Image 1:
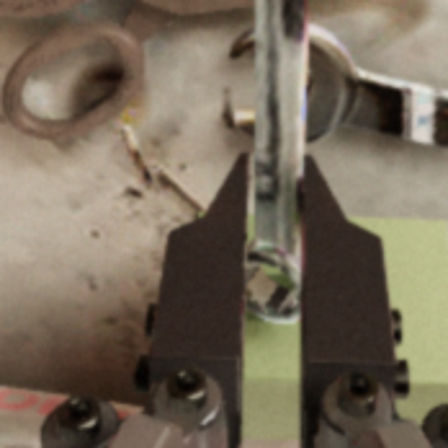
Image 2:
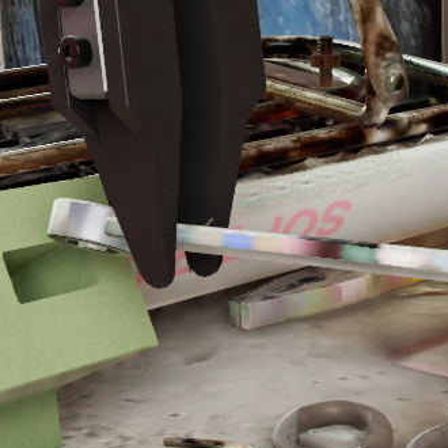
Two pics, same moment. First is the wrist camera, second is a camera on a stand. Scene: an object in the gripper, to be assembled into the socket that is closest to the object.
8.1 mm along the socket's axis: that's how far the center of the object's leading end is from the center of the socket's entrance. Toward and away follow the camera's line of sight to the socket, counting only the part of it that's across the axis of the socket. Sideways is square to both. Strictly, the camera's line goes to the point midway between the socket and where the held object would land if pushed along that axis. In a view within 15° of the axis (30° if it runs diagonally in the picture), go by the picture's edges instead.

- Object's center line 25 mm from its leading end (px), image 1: x=276, y=213
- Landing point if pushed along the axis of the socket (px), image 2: x=42, y=237
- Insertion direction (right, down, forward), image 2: [-0.67, 0.27, 0.69]
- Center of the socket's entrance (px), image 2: x=52, y=269
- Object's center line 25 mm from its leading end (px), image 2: x=154, y=234
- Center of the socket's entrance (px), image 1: x=280, y=297
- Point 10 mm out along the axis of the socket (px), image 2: x=80, y=254
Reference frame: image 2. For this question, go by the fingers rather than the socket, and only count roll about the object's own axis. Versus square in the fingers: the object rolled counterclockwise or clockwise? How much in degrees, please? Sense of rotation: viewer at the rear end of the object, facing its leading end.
24° clockwise
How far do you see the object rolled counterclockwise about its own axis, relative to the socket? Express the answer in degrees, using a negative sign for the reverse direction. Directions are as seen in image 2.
-22
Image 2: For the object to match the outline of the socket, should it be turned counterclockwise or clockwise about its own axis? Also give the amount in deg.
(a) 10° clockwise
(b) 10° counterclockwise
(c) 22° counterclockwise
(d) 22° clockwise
c
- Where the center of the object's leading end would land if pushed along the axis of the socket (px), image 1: x=277, y=326
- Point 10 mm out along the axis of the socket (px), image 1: x=280, y=276
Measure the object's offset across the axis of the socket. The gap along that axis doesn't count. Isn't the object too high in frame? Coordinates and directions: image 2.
Yes
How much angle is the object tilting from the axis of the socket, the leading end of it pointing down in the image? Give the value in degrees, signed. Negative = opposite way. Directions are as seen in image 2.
-23
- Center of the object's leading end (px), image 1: x=277, y=310
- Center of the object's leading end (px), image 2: x=65, y=225
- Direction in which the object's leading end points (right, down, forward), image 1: [-0.01, 0.90, 0.43]
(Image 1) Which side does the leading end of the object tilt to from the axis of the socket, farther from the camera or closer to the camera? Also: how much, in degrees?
24° closer
